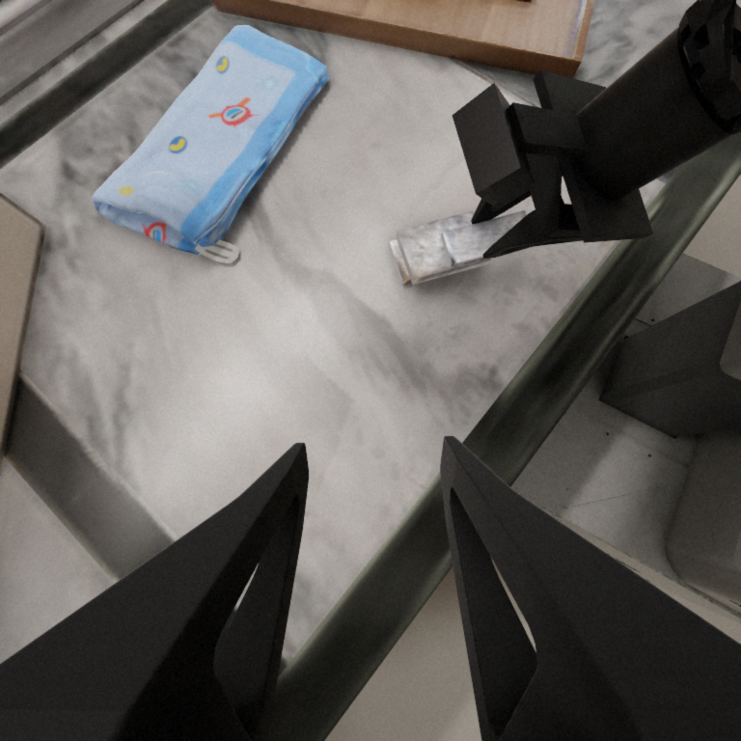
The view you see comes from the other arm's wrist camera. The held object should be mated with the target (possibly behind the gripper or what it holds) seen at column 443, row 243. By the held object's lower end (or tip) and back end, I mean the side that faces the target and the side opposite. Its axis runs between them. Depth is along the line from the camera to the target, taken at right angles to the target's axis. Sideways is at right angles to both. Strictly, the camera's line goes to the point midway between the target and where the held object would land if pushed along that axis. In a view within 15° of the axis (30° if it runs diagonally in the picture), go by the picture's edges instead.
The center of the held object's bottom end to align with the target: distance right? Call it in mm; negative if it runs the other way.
-33
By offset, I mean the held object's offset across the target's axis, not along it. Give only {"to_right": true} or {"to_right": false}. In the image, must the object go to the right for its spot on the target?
{"to_right": false}
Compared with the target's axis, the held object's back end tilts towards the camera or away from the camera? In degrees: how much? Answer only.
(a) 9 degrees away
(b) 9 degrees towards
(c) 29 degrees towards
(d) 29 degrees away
b
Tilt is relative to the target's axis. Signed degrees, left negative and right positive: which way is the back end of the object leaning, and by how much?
+6°
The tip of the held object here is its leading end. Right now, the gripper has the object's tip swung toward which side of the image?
Left
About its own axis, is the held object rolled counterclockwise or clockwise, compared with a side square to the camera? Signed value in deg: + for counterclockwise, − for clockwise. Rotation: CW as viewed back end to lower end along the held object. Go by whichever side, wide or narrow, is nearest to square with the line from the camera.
-36
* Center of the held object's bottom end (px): (485, 240)
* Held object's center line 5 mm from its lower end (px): (487, 238)
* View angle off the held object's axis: 30 degrees
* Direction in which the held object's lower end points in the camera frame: [-0.02, 0.07, 1.00]
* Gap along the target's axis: 11 mm
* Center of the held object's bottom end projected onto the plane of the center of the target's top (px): (482, 247)
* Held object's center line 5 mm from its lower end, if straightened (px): (487, 237)
